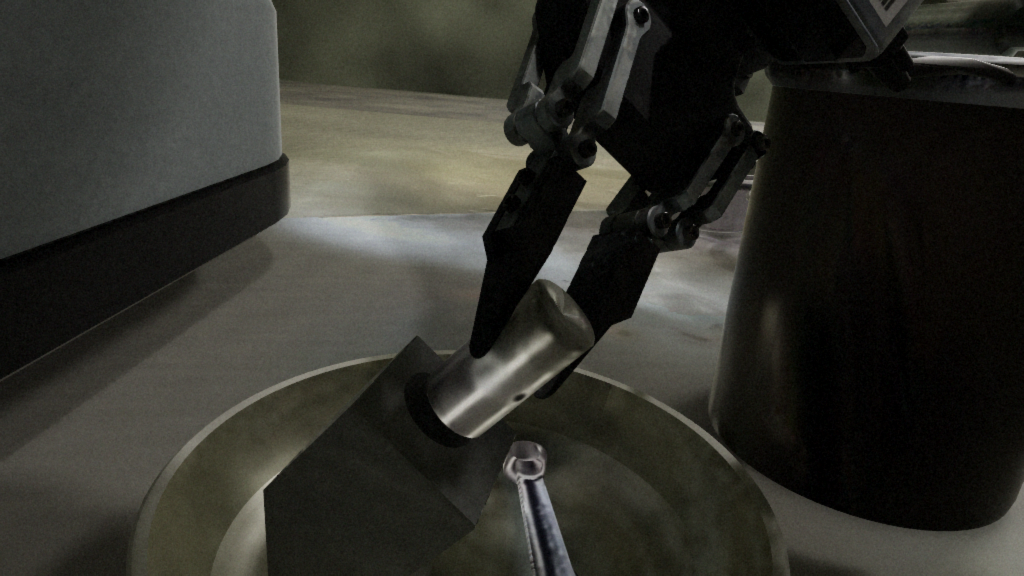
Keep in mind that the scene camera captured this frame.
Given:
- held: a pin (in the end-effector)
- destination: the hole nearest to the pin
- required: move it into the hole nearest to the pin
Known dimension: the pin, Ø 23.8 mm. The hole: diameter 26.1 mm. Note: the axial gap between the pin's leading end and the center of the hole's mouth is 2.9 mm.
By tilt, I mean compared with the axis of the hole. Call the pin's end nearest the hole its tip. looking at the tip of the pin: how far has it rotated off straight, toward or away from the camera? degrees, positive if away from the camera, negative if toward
-5°
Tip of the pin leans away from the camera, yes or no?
No
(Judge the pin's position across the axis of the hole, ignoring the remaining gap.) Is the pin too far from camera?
Yes
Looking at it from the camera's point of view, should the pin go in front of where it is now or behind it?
front
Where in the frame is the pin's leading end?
(454, 405)
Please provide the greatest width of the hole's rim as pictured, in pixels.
88
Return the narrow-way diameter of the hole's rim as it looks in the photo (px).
53
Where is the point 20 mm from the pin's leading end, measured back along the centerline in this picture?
(500, 366)
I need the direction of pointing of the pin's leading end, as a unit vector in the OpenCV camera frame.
[-0.70, 0.63, 0.34]
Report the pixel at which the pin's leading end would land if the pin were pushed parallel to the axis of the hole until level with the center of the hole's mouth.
(448, 410)
